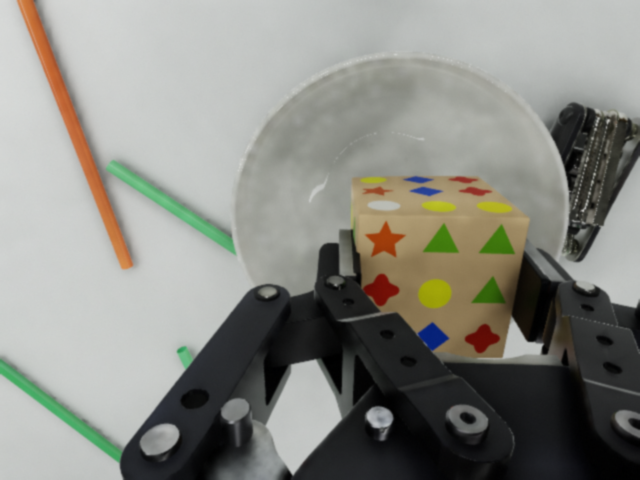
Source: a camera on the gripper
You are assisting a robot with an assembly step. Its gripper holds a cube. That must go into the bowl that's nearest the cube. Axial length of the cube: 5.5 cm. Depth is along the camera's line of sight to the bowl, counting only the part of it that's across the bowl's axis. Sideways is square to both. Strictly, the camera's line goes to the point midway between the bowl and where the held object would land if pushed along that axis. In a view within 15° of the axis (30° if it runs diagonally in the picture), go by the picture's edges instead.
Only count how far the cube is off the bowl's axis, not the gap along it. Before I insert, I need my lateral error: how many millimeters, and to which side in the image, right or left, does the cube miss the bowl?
6.2 mm, right
